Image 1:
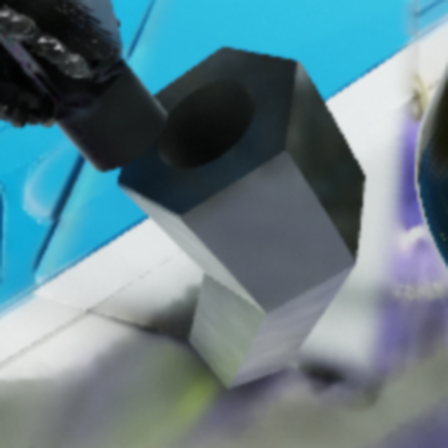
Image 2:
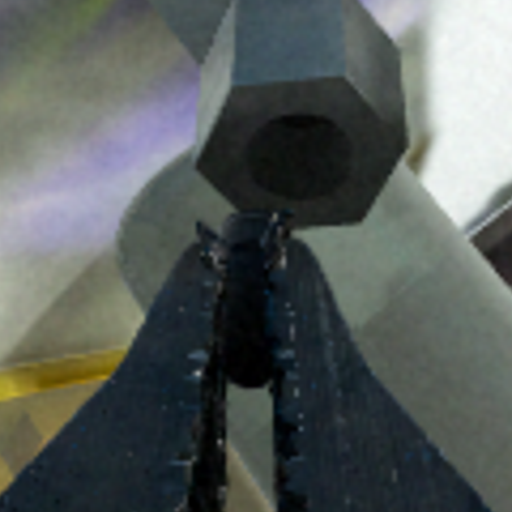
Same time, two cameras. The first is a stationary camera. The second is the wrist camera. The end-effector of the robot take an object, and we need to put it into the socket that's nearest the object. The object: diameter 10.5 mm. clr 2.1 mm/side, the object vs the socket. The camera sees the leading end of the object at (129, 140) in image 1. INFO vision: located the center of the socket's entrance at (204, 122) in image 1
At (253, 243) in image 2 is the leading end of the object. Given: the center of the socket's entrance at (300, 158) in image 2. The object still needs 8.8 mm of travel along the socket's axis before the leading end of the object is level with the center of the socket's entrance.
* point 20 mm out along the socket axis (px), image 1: (108, 11)
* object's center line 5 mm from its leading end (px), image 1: (103, 108)
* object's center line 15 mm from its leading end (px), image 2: (251, 305)
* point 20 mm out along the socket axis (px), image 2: (300, 257)
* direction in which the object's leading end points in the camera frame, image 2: [-0.03, -0.55, 0.84]
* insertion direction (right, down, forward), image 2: [-0.02, -0.69, 0.73]
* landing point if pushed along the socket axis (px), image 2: (255, 201)
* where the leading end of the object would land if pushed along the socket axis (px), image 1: (171, 184)

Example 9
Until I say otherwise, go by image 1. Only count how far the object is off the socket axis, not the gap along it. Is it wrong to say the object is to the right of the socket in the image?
Yes

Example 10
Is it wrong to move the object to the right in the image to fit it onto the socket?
No

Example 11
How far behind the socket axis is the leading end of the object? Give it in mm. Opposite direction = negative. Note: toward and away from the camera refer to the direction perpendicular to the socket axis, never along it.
-5.0

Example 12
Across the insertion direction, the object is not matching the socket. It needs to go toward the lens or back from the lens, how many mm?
Back from the lens, 5.0 mm.

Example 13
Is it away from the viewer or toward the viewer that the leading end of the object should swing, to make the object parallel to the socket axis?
away

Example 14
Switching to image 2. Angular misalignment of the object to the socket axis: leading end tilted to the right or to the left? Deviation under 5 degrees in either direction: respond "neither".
neither
